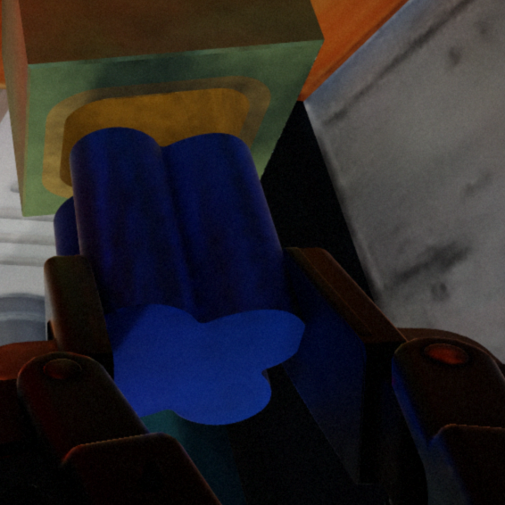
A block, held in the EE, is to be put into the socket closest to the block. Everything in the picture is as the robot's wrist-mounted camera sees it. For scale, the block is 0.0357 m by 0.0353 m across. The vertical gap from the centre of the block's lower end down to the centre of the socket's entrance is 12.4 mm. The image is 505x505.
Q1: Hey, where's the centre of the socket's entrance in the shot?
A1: (150, 143)

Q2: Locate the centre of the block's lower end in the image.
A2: (149, 193)

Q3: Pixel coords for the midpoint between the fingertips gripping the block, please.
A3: (181, 299)

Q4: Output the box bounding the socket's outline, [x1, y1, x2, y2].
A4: [57, 84, 258, 193]

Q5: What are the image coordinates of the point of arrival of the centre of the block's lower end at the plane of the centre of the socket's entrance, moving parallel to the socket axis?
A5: (137, 140)

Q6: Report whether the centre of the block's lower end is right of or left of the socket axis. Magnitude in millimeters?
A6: left, 2.4 mm

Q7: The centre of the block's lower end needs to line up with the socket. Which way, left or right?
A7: right

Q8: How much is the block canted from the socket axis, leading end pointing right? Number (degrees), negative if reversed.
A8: 0

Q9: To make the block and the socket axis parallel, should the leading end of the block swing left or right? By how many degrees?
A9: 0°

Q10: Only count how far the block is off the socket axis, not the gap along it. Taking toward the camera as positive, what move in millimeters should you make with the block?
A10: -2.4 mm

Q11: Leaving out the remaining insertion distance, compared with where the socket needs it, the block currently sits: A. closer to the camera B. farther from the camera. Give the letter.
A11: A

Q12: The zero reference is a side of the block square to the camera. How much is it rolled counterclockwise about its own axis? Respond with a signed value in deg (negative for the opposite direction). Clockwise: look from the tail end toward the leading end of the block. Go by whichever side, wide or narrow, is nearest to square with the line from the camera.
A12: -20

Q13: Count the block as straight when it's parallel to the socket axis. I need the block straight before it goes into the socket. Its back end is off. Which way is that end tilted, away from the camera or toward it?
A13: Toward the camera.

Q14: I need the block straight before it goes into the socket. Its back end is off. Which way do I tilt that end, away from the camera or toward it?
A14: Away from the camera.

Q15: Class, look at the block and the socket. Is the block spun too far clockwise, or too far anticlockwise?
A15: clockwise

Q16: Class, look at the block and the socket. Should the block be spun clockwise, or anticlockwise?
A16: anticlockwise

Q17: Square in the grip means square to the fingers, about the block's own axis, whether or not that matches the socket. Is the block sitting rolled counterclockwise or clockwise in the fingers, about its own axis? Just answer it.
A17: clockwise
